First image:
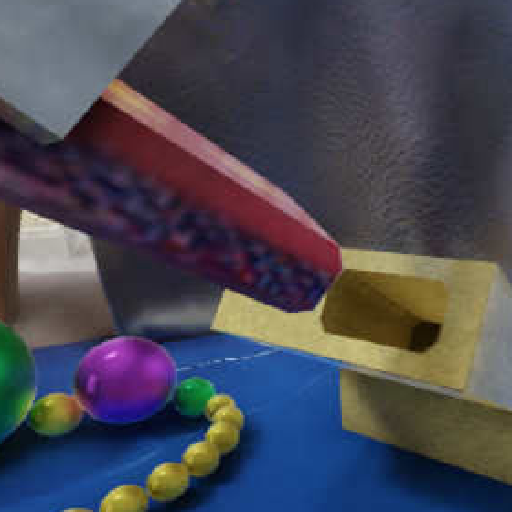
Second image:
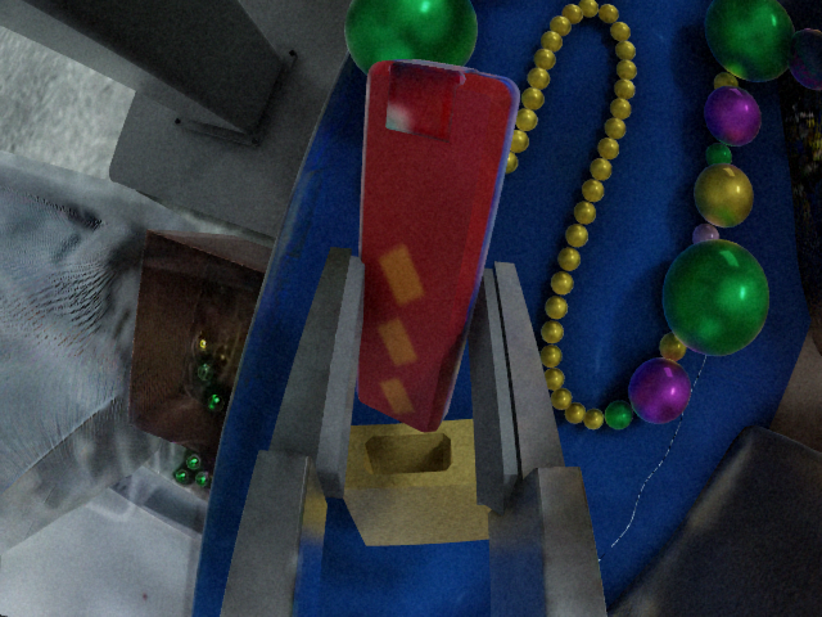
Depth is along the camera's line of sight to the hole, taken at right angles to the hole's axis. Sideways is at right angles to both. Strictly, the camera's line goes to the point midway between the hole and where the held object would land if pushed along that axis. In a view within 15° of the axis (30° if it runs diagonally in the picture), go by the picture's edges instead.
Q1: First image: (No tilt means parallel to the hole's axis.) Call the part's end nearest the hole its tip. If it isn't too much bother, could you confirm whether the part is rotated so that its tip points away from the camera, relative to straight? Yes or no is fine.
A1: No

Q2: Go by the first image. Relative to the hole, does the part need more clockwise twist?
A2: No.

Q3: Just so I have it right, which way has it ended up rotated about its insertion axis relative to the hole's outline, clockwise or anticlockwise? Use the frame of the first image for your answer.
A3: Clockwise

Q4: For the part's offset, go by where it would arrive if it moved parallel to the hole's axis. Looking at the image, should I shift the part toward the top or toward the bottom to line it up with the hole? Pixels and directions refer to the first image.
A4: Shift it toward the bottom of the image.

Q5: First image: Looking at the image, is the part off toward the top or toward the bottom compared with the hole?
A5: It's off toward the top of the image.

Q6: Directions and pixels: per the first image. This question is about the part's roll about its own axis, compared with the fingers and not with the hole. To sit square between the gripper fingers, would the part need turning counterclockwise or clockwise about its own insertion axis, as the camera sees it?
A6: Counterclockwise
